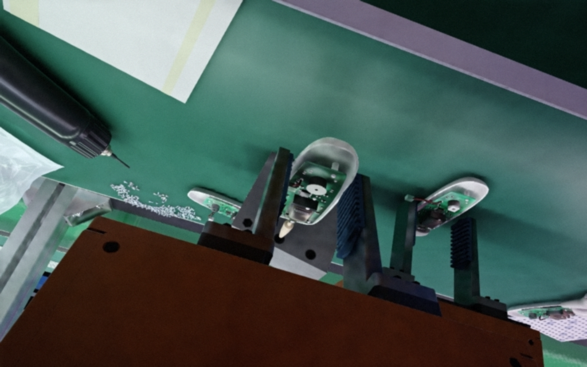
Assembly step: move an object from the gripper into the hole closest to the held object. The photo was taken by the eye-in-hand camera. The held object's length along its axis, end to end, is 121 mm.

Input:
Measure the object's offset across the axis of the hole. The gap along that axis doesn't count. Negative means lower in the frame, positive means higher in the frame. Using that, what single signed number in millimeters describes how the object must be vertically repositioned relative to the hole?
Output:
+1.7 mm
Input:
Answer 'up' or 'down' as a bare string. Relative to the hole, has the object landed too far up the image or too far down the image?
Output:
down
